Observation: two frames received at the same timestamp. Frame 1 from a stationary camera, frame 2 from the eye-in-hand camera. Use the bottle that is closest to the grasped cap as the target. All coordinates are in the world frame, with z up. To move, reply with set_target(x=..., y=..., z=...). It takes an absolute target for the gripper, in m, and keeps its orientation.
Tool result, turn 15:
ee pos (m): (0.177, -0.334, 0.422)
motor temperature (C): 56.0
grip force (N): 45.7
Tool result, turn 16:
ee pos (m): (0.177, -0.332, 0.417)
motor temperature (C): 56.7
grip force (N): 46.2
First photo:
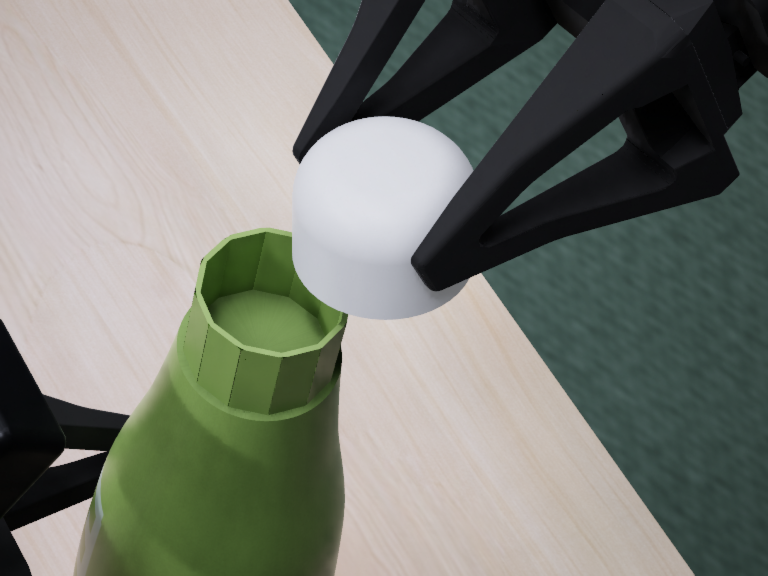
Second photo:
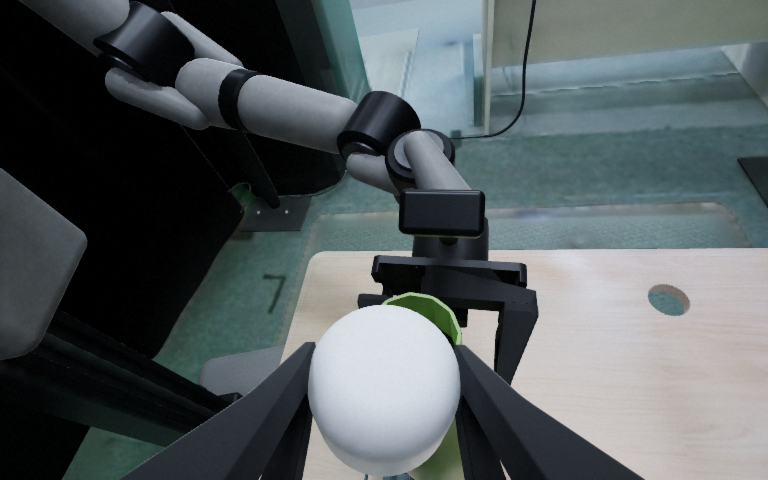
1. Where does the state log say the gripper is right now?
(0.177, -0.332, 0.417)

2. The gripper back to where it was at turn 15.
set_target(x=0.177, y=-0.334, z=0.422)

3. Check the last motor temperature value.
56.7 C

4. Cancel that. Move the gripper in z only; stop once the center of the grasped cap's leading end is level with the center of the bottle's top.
set_target(x=0.177, y=-0.332, z=0.408)

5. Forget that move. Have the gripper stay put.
set_target(x=0.177, y=-0.332, z=0.417)
